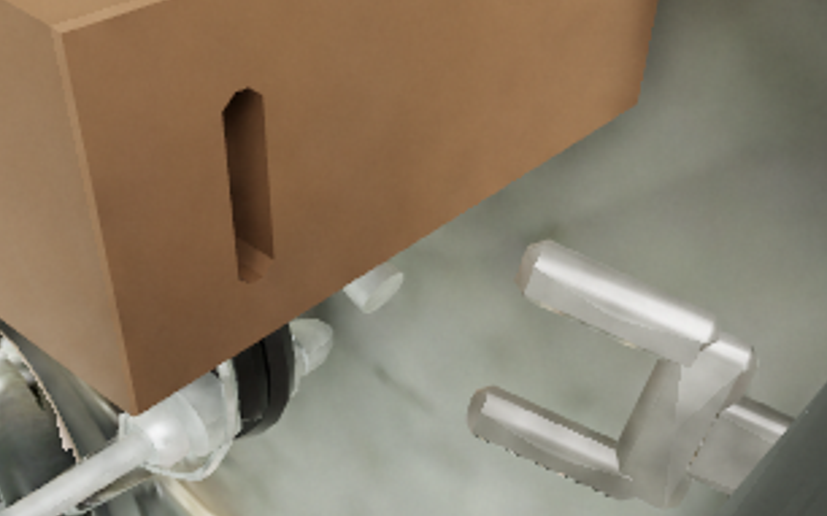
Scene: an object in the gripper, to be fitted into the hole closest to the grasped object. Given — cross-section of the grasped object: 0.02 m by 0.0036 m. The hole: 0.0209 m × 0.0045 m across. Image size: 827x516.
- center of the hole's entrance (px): (250, 192)
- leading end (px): (494, 337)
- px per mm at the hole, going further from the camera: 7.3
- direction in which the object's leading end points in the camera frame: [-0.91, -0.41, 0.02]
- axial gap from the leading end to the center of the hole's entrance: 30 mm
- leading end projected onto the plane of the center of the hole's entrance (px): (232, 180)
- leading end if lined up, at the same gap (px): (506, 345)

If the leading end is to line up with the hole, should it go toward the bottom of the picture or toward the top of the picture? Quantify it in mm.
0 mm

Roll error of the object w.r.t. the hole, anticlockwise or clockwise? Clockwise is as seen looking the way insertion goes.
clockwise

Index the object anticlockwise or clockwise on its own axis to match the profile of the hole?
anticlockwise

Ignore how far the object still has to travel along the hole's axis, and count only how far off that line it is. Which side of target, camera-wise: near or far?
Near.

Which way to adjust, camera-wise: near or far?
Far.

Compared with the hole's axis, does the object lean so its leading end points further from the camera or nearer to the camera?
nearer

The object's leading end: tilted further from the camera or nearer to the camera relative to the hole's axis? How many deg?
nearer, 19 deg
